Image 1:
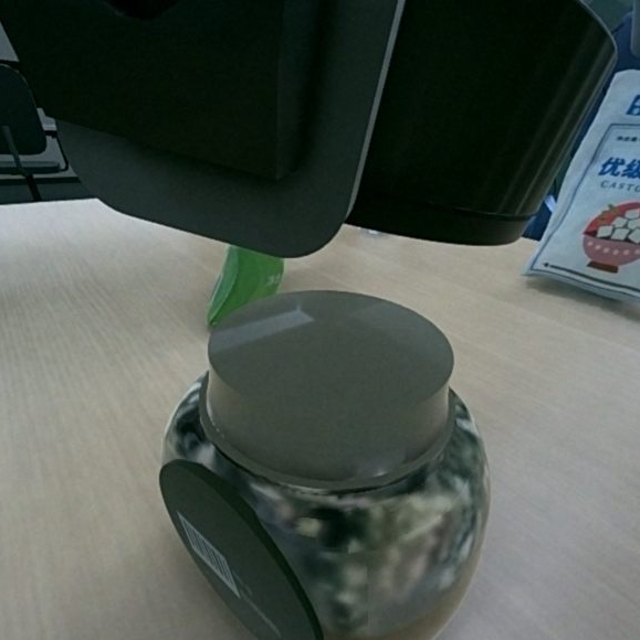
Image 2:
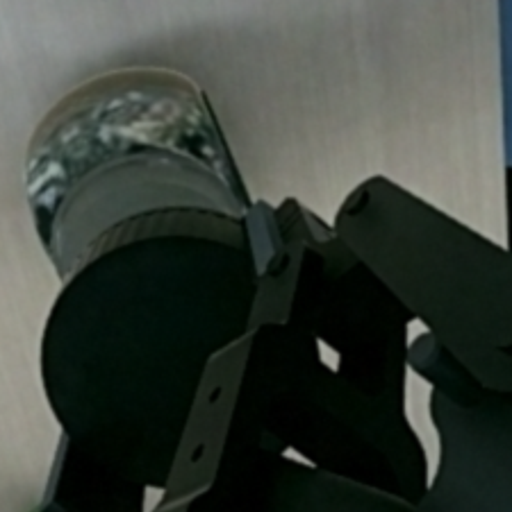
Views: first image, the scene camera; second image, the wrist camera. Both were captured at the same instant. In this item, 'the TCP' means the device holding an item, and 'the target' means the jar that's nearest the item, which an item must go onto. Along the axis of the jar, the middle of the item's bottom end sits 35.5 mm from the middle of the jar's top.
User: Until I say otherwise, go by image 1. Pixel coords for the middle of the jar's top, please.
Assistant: (331, 336)
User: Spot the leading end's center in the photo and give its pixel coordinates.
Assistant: (327, 167)
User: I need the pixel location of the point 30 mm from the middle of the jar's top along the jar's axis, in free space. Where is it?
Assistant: (339, 197)
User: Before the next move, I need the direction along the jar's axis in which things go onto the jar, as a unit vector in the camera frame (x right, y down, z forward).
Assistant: [-0.05, 0.84, 0.54]
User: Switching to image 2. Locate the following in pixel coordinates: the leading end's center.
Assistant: (182, 325)
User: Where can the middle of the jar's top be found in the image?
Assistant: (152, 265)
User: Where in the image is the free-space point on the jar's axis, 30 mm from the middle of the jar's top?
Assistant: (160, 326)
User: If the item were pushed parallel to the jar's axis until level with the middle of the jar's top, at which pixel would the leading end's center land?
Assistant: (169, 253)
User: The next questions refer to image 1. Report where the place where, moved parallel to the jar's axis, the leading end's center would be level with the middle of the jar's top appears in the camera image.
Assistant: (320, 350)
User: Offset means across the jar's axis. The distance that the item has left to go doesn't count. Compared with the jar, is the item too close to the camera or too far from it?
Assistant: Too close
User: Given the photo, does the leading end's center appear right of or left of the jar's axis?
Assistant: Left
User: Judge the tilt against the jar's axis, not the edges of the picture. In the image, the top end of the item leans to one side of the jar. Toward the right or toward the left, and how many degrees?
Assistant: Toward the right, 12°
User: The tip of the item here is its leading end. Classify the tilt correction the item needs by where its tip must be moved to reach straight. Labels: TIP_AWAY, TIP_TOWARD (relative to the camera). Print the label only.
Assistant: TIP_TOWARD
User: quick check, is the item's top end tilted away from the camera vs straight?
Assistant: no
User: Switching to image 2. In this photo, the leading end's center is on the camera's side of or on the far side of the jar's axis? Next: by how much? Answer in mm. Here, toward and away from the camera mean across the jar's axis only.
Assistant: Camera's side, 3 mm
